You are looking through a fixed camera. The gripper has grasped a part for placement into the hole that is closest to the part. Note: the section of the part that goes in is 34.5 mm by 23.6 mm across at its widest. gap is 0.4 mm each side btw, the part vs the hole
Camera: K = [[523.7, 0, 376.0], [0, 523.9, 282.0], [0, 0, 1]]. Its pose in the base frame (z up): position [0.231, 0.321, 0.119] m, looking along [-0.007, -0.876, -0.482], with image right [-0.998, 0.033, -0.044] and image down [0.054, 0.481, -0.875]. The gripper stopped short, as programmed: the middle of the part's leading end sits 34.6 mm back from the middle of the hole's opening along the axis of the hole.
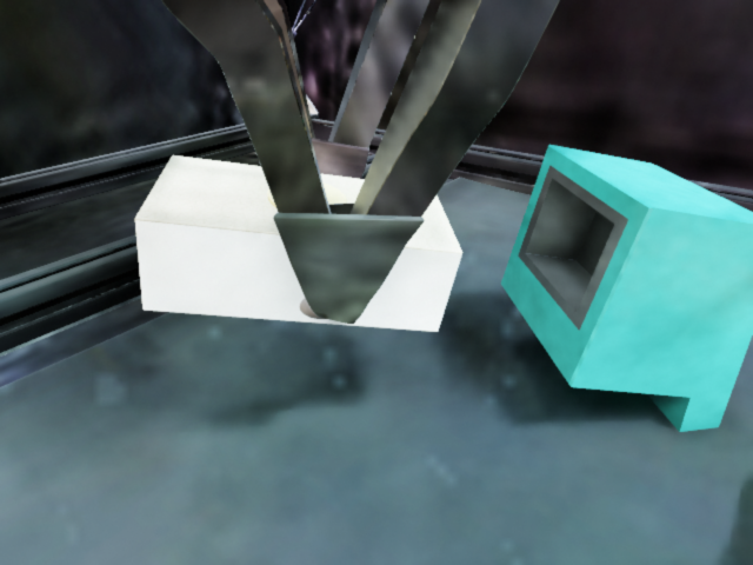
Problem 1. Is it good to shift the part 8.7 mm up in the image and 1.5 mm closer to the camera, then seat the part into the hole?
Not yet. Twist the part 6.2 deg counterclockwise, as seen from its back end. Then make that move, and guide it straight in.
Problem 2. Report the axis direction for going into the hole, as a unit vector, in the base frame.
[-0.97, -0.08, -0.24]
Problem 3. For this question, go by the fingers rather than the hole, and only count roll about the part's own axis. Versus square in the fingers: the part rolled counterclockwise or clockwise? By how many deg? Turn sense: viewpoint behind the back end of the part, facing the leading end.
Clockwise, 5.0 deg
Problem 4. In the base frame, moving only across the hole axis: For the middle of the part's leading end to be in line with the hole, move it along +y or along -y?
-y
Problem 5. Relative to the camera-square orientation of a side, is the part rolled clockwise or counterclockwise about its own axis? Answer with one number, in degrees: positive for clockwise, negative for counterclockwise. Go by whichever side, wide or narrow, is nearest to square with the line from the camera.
30.2
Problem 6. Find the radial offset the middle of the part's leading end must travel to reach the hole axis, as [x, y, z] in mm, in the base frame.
[-1.9, -2.0, 8.4]
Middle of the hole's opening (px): (563, 240)
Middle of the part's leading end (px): (436, 256)
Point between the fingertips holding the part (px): (332, 271)
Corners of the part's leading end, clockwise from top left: (434, 187), (463, 252), (438, 332), (415, 259)
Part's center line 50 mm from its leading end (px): (241, 236)
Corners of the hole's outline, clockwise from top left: (552, 177), (614, 224), (576, 313), (525, 253)
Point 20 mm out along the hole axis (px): (495, 230)
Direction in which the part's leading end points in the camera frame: [0.98, 0.09, 0.18]
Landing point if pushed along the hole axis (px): (555, 271)
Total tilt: 1.8 deg
